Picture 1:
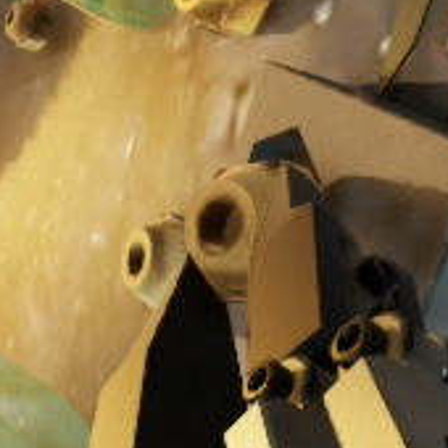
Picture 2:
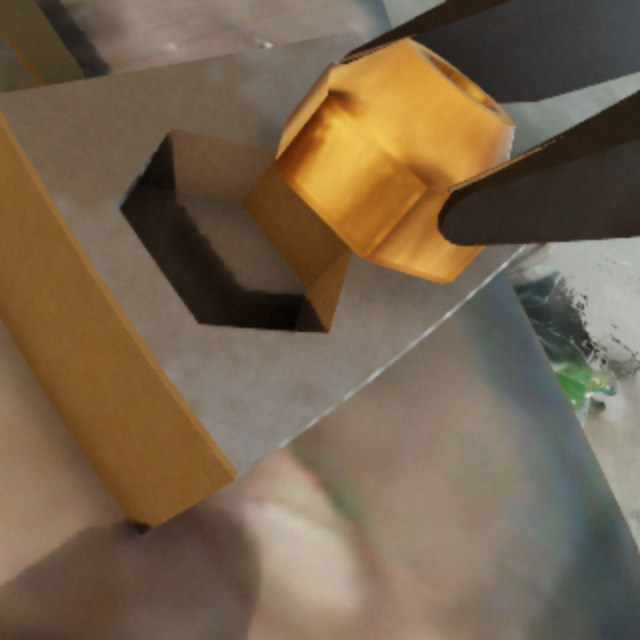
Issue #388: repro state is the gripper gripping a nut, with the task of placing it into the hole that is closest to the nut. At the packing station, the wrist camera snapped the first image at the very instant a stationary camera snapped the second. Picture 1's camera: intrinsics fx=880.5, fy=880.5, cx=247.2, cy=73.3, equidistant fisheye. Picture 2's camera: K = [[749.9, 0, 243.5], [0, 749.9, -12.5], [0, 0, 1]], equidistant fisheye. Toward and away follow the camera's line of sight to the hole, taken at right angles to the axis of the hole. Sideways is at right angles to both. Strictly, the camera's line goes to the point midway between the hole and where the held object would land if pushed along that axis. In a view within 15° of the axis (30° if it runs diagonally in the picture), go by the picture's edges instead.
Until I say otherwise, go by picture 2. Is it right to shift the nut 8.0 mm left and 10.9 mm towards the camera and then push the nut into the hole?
Not yet. Swing the nut's rear end 18° towards the camera, pivoting on its leading end. Then make that move, and slide it straight in.
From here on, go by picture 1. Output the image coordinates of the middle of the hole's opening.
(273, 195)
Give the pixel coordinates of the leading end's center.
(281, 237)
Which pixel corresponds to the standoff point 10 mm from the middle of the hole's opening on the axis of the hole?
(231, 186)
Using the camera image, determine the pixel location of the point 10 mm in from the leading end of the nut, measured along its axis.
(248, 231)
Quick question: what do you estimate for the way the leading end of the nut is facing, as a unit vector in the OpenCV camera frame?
[0.60, 0.26, 0.76]
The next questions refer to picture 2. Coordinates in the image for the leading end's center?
(360, 204)
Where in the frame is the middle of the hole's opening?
(245, 227)
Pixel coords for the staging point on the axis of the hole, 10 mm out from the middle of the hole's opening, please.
(291, 170)
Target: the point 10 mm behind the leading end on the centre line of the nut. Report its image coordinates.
(414, 139)
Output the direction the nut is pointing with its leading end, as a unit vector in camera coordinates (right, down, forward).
[-0.57, 0.80, 0.19]
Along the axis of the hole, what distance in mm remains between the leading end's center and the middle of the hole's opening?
4.2 mm
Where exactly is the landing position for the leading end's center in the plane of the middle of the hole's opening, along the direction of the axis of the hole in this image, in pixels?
(340, 225)
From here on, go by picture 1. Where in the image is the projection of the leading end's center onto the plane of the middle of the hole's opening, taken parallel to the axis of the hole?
(298, 240)
